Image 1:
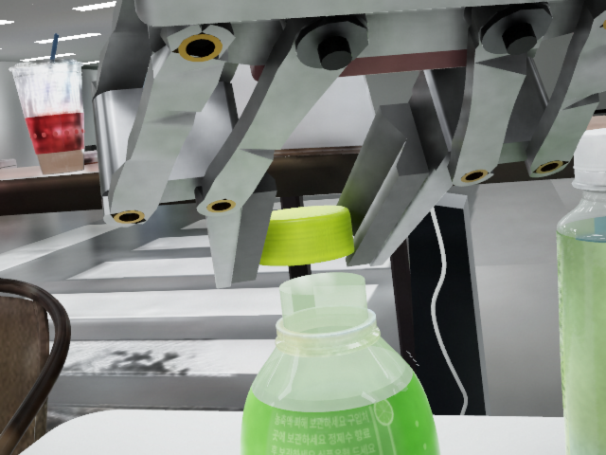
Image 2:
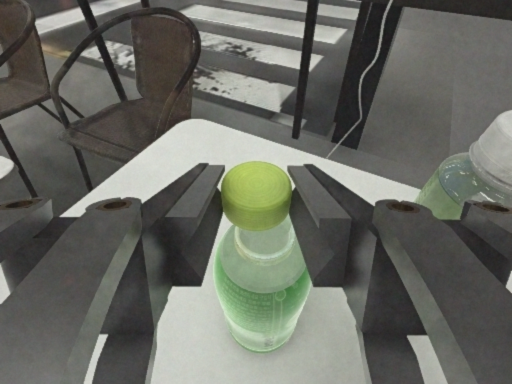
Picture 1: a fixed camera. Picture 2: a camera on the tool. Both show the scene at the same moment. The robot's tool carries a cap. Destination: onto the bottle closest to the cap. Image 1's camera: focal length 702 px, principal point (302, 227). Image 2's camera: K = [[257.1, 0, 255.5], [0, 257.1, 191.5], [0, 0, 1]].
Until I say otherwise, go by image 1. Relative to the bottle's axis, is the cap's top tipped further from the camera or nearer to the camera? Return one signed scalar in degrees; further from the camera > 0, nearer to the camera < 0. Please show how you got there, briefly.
If it were straight, the cap would be seen about 78° from end-on
It's seen about 80° from end-on
Its top leans 80 - 78 = 2° further from the camera, so its bottom points nearer to the camera
=> 2
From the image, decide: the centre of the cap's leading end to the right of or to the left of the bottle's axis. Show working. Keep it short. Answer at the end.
Bottom at (303, 255), bottle at (321, 283)
Gap along the axis ≈ 8.8 mm
Pushed straight on, it lands at (306, 283)
Its miss has a component of 15.1 px to the left
Scale that way ≈ 3.35 px/mm
Offset = 15.1 / 3.35 = 4.5 mm
=> Left
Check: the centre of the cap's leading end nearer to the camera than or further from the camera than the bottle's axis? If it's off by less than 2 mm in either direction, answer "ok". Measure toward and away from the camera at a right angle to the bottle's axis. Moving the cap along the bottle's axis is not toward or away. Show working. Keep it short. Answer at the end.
Image 1: bottom at (303, 255), bottle at (321, 283)
Image 2: bottom at (256, 203), bottle at (265, 218)
Let g be the gap along the axis, d the offset away from image 1's camera, and s the offset to the right in image 1
s ≈ -4.5 mm
In image 1 it looks 8.8 mm out along the axis: 0.97 g + 0.24 d = 8.8
In image 2 it looks 6.6 mm out along the axis: 0.58 g + 0.81 d - 0.12 s = 6.6
Solving: g = 8.8 mm, d = 1.2 mm
=> ok
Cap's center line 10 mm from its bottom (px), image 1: (300, 221)
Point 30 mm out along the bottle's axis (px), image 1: (311, 183)
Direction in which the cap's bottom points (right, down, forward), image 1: [0.11, 0.99, 0.13]
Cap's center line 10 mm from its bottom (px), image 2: (256, 187)
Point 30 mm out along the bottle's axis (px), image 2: (267, 172)
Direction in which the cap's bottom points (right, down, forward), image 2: [0.00, 0.68, 0.73]
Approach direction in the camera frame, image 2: [0.00, 0.66, 0.75]
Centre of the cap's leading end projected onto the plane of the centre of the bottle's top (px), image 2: (256, 214)
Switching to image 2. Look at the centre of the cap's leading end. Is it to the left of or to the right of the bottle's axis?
Left
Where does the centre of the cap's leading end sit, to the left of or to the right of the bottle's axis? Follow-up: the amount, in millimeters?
4.2 mm left
